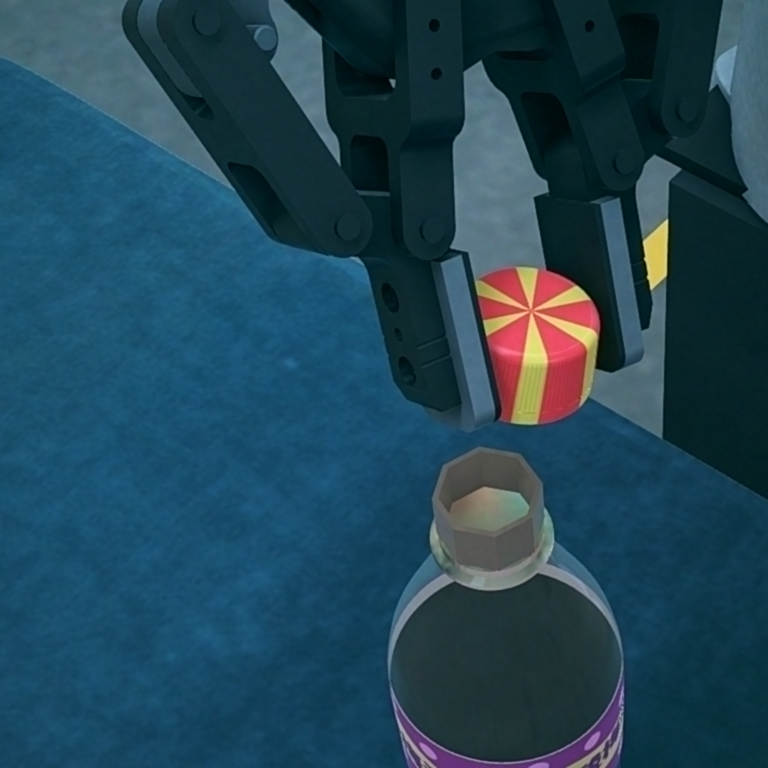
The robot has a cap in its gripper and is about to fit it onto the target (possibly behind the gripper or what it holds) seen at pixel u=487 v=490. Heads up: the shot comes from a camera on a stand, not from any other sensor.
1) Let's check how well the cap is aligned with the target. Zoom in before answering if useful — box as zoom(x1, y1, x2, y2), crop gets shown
zoom(340, 240, 720, 620)
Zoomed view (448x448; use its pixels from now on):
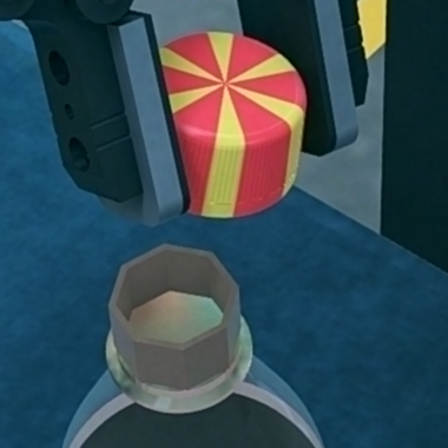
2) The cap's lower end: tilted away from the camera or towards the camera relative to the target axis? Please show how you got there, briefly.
Lower end at (211,155)
10 mm back along its center line: (218,115)
If it were straight, that would be at (208,120)
The difference has a component of 4.0 px away from the camera
At about 4.29 px/mm, that's 4.0 / 4.29 = 0.9 mm
Its tail end leans asin(0.9 / 10) = 5° that way, so its lower end points towards the camera
So: towards
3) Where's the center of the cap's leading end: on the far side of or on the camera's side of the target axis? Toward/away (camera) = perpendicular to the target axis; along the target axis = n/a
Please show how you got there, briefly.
Lower end at (211,155), target at (173,295)
Gap along the axis ≈ 45.8 mm
Pushed straight on, it lands at (221,298)
Its miss has a component of 7.0 px towards the camera
Scale that way ≈ 4.11 px/mm
Offset = 7.0 / 4.11 = 1.7 mm
So: camera's side
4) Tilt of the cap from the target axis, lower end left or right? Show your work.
Lower end at (211,155)
10 mm back along its center line: (218,115)
If it were straight, that would be at (208,120)
The difference has a component of 10.8 px right
At about 5.6 px/mm, that's 10.8 / 5.6 = 1.9 mm
Its tail end leans asin(1.9 / 10) = 11° that way, so its lower end points left
So: left
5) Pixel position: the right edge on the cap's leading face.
(296,159)
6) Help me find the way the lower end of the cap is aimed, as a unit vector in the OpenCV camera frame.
[-0.09, 0.70, 0.71]
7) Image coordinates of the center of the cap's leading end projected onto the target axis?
(158,152)
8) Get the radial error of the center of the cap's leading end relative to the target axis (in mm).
9.7 mm
